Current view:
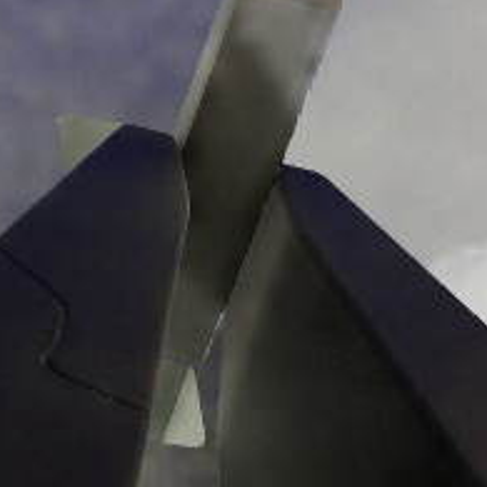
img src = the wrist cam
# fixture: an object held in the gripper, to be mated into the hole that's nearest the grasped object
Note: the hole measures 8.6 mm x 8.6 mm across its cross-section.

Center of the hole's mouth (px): (142, 396)
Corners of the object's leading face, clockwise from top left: (121, 274), (211, 300), (204, 368), (110, 341)
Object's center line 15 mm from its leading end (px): (219, 167)
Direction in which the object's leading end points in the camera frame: [-0.26, 0.84, 0.48]
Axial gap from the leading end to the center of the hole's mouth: 3.8 mm
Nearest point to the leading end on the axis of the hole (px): (156, 357)
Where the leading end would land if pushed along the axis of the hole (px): (148, 359)

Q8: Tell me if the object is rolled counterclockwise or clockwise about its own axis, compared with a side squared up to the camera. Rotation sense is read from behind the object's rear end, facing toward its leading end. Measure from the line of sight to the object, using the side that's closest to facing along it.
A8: Counterclockwise

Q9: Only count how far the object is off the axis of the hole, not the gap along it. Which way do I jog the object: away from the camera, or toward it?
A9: toward

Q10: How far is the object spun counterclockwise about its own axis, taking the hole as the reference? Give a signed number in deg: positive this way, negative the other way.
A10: -11

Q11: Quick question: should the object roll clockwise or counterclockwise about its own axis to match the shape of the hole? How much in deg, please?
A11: Counterclockwise, 11°

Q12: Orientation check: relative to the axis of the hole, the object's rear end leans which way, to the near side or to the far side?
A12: Near side

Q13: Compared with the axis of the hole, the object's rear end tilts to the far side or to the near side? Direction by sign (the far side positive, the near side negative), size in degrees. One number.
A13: -4

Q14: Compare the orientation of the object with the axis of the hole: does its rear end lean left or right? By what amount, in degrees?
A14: Right, 1°
